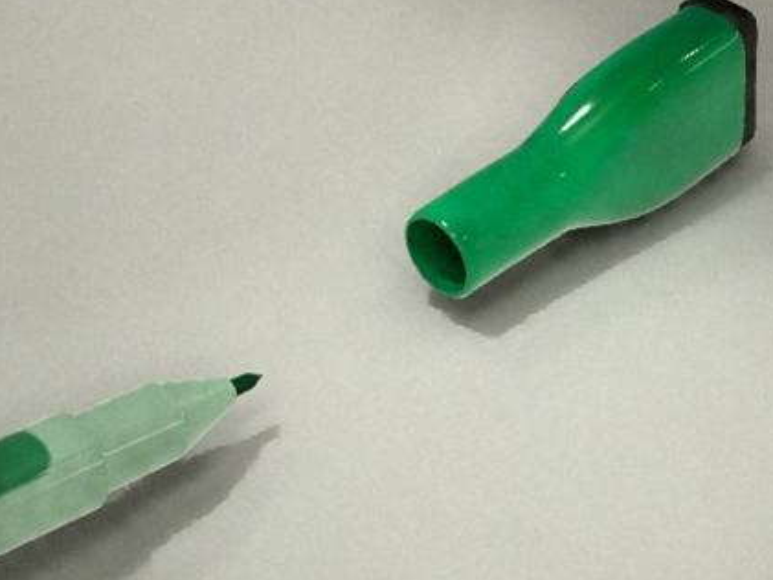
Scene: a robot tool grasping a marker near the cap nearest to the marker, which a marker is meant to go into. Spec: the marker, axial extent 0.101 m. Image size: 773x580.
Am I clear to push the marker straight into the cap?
No. Tilt the marker's rear end 7 degrees down in the image and 9 degrees away from the camera, pivoting on its leading end. Then push it straight in.
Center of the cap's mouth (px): [436, 256]
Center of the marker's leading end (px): [263, 374]
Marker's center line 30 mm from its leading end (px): [34, 479]
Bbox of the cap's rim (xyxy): [407, 219, 465, 292]
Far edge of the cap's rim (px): [418, 268]
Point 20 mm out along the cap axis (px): [299, 345]
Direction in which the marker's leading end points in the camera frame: [0.67, -0.31, 0.67]
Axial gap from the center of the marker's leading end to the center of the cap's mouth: 24.9 mm
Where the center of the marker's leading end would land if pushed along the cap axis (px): [436, 261]
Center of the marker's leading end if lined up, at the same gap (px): [263, 369]
